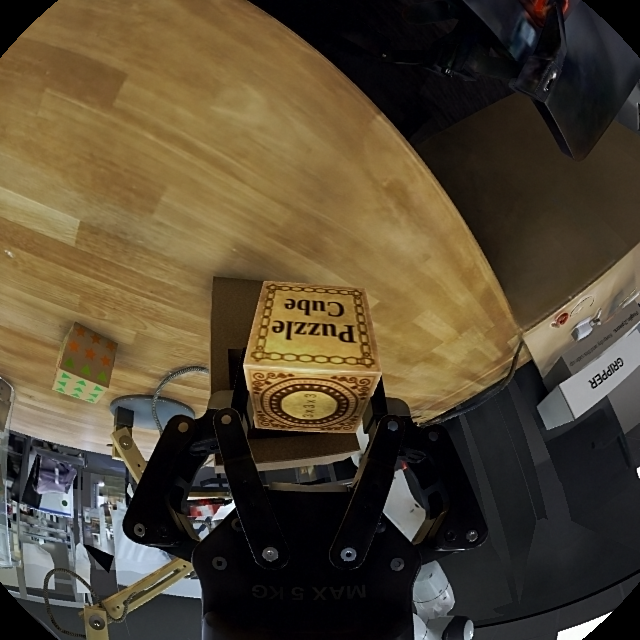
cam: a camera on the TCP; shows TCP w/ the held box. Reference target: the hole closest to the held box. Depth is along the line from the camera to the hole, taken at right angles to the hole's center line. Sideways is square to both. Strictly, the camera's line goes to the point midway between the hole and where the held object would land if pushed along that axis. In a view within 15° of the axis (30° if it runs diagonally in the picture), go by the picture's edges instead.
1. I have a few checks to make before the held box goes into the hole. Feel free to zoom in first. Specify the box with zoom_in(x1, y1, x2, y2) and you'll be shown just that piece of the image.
zoom_in(140, 260, 380, 500)
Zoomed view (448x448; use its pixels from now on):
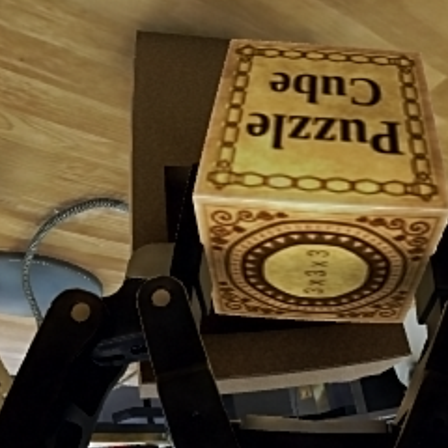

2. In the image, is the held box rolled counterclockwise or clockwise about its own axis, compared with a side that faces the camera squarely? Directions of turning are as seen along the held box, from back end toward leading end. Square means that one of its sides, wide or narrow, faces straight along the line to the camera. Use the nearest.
counterclockwise

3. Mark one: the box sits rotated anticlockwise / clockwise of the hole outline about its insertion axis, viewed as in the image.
clockwise

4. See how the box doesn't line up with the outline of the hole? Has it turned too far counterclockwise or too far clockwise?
clockwise

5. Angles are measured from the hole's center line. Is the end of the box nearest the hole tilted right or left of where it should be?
right

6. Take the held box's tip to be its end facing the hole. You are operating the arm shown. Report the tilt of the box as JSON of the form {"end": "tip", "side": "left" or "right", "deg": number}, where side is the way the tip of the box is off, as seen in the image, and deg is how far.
{"end": "tip", "side": "right", "deg": 16}
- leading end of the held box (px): [312, 239]
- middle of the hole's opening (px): [255, 244]
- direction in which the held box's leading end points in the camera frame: [-0.09, 0.74, 0.67]
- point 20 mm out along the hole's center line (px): [269, 216]
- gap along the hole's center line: 11.2 mm
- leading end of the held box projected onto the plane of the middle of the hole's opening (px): [302, 254]
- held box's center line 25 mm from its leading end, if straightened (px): [338, 202]
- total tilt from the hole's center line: 16 degrees
